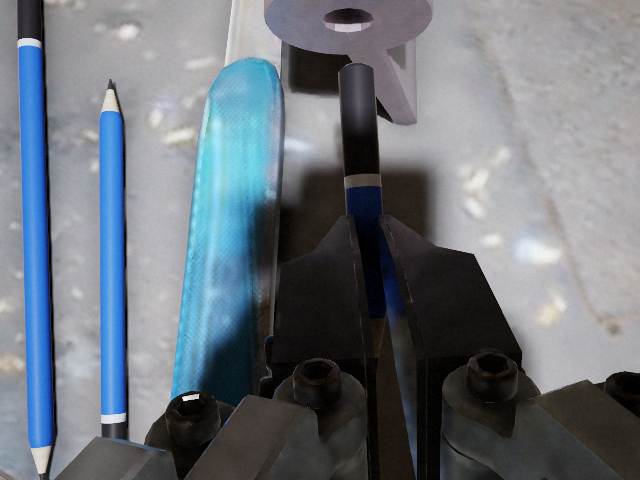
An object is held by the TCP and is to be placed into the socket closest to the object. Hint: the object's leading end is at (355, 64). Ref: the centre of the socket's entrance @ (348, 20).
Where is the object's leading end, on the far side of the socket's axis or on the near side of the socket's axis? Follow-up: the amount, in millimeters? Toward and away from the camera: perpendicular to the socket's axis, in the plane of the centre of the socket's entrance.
Near side, 1.6 mm
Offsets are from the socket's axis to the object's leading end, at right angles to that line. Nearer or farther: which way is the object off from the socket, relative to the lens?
Nearer
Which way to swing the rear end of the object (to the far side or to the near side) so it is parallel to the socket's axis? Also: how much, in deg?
Near side, 4°
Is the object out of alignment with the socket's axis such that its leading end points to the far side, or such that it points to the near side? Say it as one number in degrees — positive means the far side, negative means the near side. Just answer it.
-4
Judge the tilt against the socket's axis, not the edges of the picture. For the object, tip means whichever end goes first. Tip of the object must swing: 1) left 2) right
2
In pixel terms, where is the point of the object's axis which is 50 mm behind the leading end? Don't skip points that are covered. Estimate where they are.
(370, 305)
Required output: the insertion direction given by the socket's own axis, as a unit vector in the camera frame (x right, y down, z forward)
[0.00, -0.99, 0.12]
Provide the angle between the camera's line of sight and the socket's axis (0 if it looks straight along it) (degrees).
64°
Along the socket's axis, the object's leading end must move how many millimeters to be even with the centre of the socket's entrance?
10.5 mm
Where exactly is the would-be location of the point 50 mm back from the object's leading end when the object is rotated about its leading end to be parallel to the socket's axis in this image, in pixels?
(357, 306)
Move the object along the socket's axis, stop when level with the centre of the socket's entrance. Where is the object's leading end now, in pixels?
(355, 16)
